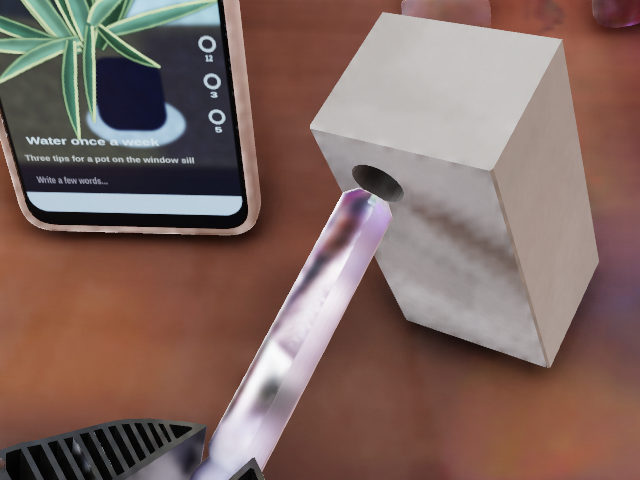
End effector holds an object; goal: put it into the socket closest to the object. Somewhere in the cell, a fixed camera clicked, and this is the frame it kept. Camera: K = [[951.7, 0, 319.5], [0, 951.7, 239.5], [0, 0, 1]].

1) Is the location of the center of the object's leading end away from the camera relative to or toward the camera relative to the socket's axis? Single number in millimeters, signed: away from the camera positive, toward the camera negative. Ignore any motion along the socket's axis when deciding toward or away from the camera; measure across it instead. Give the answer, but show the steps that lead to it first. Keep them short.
Leading end at (372,195), socket at (377,183)
Gap along the axis ≈ 4.3 mm
Pushed straight in, it lands at (381,181)
Its miss has a component of 3.3 px toward the camera
Scale that way ≈ 1.91 px/mm
Offset = 3.3 / 1.91 = 1.7 mm
So: -1.7

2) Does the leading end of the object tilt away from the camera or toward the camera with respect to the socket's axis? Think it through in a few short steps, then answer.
If it were straight, the object would be seen about 64° from end-on
It's seen about 84° from end-on
Its tail end leans 84 - 64 = 20° away from the camera, so its leading end points toward the camera
So: toward

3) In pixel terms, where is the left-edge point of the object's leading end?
(351,184)

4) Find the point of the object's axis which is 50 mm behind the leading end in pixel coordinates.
(272,387)

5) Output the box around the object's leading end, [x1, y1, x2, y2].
[352, 184, 393, 206]

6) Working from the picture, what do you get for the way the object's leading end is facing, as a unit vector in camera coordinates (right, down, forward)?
[0.47, -0.88, 0.03]

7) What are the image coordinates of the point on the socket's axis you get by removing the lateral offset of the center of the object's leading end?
(369,197)

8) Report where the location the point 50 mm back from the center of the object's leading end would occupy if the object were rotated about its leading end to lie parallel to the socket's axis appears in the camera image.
(265,378)
